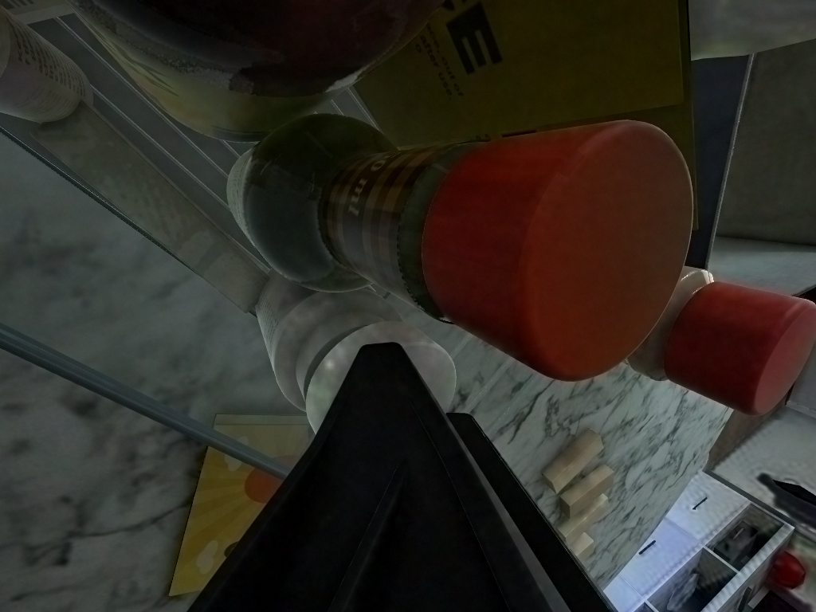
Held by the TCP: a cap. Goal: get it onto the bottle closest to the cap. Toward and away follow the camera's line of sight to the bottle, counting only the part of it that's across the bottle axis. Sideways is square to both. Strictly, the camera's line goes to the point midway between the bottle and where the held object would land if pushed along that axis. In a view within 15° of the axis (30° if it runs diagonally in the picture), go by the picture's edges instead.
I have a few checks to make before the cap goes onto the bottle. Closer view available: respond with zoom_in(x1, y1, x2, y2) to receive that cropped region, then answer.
zoom_in(240, 250, 450, 460)
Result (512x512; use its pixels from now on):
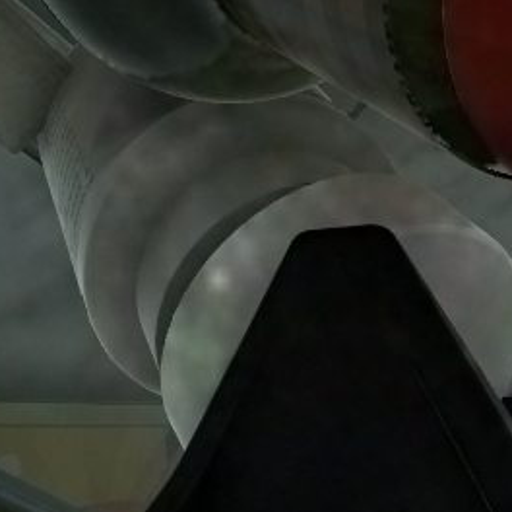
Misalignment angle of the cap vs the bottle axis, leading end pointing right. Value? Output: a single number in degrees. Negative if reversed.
-1
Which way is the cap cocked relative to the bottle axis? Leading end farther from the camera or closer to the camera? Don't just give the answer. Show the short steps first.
If it were straight, the cap would be seen about 37° from end-on
It's seen about 46° from end-on
Its back end leans 46 - 37 = 9° farther from the camera, so its leading end points closer to the camera
Answer: closer
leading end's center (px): [326, 326]
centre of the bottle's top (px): [302, 317]
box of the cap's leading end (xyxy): [158, 172, 466, 466]
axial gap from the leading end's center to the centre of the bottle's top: 5.0 mm
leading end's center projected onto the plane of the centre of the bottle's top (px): [314, 309]
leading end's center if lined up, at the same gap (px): [314, 334]
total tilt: 9°
